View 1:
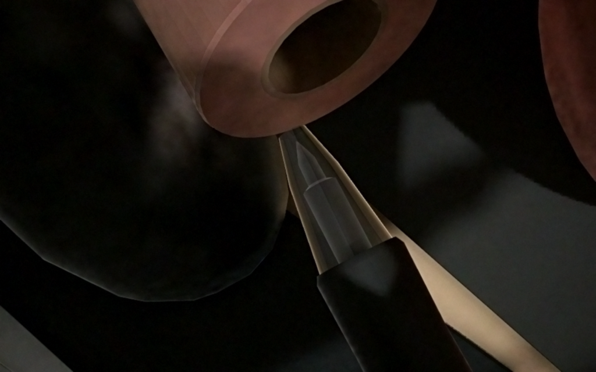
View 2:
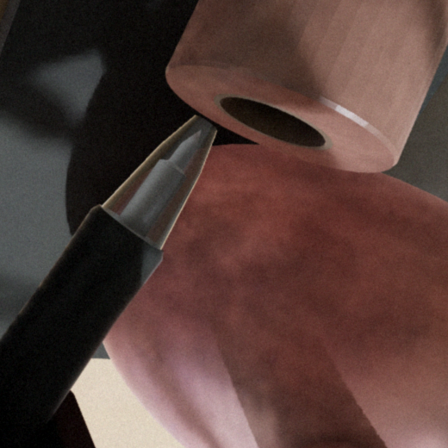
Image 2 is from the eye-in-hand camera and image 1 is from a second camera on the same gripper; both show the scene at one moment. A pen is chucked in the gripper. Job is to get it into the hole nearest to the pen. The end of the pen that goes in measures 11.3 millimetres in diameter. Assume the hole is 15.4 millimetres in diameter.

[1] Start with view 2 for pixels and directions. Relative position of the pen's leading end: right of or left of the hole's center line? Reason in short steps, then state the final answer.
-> Leading end at (205, 123), hole at (270, 122)
Gap along the axis ≈ 4.9 mm
Pushed straight in, it lands at (221, 90)
Its miss has a component of 58.4 px left
Scale that way ≈ 7.38 px/mm
Offset = 58.4 / 7.38 = 7.9 mm
Answer: left
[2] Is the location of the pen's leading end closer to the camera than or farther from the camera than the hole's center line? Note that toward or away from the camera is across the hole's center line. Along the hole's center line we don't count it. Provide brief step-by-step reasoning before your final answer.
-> View 2: leading end at (205, 123), hole at (270, 122)
View 1: leading end at (291, 132), hole at (325, 49)
Let g be the gap along the axis, d the offset away from view 2's camera, and s the offset to the right in view 2
s ≈ -7.9 mm
In view 2 it looks 3.3 mm out along the axis: 0.97 g + 0.25 d + 0.01 s = 3.3
In view 1 it looks -9.2 mm across the axis (right is positive): 0.78 d + 0.63 s = -9.2
Solving: g = 4.9 mm, d = -5.4 mm
Answer: closer
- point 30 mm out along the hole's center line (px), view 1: (478, 262)
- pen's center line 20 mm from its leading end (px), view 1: (368, 280)
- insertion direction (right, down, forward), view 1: [-0.50, -0.80, 0.34]
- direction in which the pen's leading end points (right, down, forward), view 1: [-0.44, -0.88, 0.18]
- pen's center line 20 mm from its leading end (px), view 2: (117, 246)
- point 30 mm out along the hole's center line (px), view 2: (181, 319)
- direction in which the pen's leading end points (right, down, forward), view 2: [0.58, -0.81, 0.05]
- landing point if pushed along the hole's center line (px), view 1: (272, 102)
